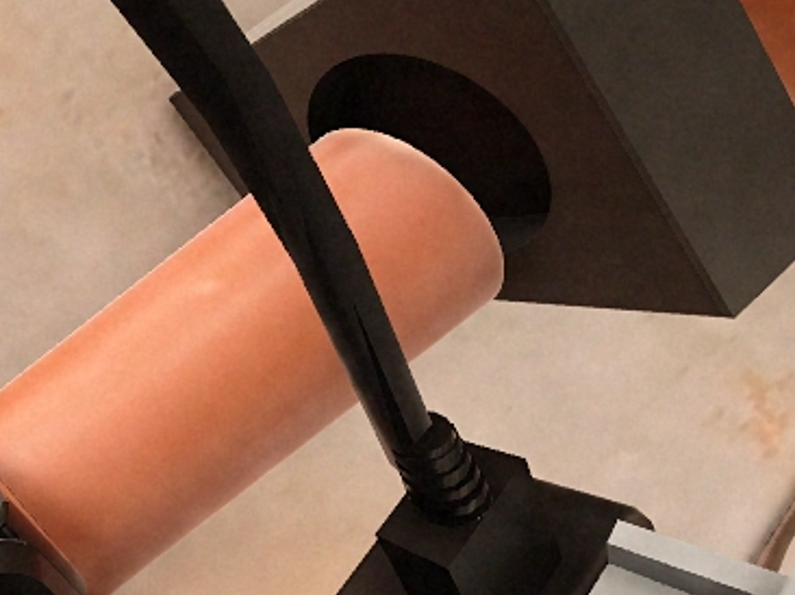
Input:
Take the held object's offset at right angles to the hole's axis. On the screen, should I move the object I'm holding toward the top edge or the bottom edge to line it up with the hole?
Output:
top

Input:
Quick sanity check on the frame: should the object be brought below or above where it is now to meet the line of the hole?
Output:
Above

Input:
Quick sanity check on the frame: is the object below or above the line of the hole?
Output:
Below

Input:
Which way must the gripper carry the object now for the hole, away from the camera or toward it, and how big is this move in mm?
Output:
Toward the camera, 10.6 mm.

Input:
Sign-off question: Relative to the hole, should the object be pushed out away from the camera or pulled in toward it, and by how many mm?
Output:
In toward the camera, 10.6 mm

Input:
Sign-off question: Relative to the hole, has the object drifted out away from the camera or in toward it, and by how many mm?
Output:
Out away from the camera, 10.6 mm

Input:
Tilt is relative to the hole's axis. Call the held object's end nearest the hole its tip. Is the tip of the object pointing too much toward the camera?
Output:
Yes

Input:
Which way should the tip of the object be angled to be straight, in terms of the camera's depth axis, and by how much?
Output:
Away from the camera, 3°

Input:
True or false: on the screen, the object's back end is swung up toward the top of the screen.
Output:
True

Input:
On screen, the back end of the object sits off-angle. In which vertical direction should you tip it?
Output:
Down
